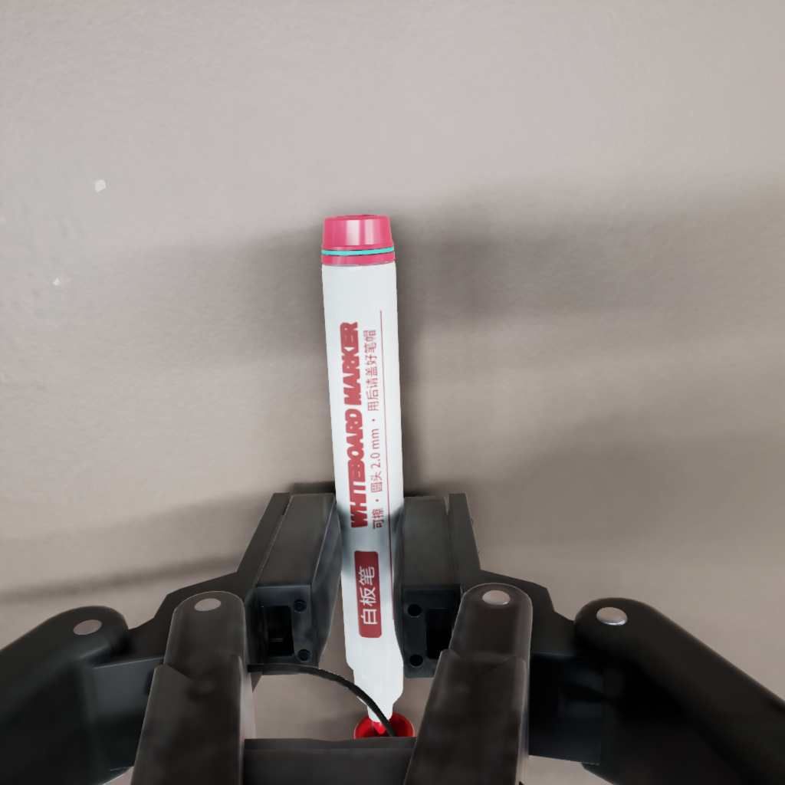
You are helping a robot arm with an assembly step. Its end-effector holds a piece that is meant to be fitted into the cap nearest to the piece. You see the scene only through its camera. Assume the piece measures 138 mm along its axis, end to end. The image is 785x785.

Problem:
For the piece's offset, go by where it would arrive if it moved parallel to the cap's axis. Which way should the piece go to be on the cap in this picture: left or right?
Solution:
right
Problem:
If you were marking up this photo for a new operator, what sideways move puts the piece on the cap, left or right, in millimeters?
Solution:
Right, 0.8 mm
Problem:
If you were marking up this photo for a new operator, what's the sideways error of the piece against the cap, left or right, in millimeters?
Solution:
Left, 0.8 mm
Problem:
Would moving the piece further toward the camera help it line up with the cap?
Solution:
No
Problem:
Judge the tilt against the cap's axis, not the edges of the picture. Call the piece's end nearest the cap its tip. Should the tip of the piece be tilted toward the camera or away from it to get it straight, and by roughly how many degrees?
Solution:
Toward the camera, 2°
